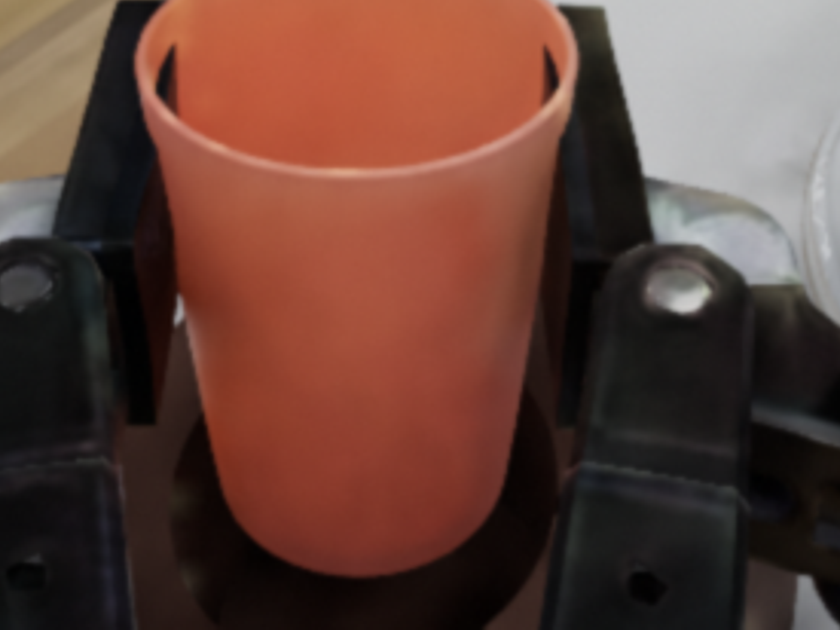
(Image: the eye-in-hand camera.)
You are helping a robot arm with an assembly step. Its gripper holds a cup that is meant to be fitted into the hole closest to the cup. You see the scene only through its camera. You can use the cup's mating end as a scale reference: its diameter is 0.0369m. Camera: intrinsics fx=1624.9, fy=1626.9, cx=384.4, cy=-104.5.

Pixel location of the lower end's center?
(364, 468)
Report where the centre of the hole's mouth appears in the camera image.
(362, 481)
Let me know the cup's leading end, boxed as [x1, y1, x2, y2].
[221, 368, 505, 585]
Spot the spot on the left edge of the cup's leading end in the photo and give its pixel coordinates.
(219, 485)
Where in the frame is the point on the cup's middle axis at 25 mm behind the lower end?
(361, 279)
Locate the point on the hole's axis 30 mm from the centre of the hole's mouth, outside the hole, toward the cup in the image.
(330, 303)
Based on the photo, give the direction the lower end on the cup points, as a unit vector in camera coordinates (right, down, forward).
[0.01, 0.90, 0.43]
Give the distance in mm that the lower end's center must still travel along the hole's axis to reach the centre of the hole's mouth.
4 mm
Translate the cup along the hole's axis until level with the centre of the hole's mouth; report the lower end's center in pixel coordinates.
(367, 487)
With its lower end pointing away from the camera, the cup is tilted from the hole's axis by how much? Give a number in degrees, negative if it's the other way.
-11.0
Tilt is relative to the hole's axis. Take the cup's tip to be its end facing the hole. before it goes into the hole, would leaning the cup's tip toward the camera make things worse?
yes
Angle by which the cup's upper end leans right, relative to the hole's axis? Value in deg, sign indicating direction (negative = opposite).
7.0
